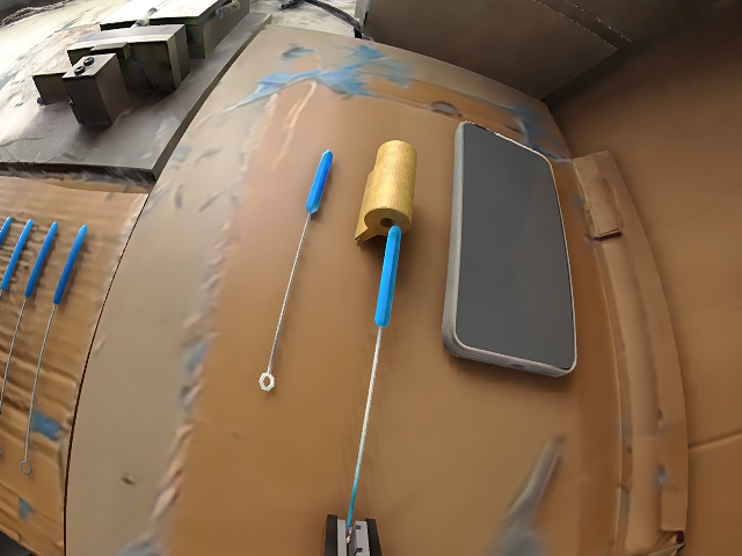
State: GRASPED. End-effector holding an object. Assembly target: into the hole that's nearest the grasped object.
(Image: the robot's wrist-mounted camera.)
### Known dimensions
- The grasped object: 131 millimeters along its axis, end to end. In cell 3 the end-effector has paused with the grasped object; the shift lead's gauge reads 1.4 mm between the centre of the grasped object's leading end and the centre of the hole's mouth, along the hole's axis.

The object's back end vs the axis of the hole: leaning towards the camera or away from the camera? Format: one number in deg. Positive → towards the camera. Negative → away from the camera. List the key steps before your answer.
If it were straight, the object would be seen about 54° from end-on
It's seen about 58° from end-on
Its back end leans 58 - 54 = 4° away from the camera, so its leading end points towards the camera
Answer: -4

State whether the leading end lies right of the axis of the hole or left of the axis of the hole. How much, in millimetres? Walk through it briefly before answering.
Leading end at [395, 227], hole at [387, 222]
Gap along the axis ≈ 1.4 mm
Pushed straight in, it lands at [396, 224]
Its miss has a component of 9.2 px right
Scale that way ≈ 2.27 px/mm
Offset = 9.2 / 2.27 = 4.1 mm
Answer: right, 4.1 mm
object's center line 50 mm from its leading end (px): [379, 338]
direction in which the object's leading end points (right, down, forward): [0.16, -0.91, 0.38]
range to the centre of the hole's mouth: 15.2 cm
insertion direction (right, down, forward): [0.15, -0.88, 0.46]
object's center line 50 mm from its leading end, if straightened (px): [380, 335]
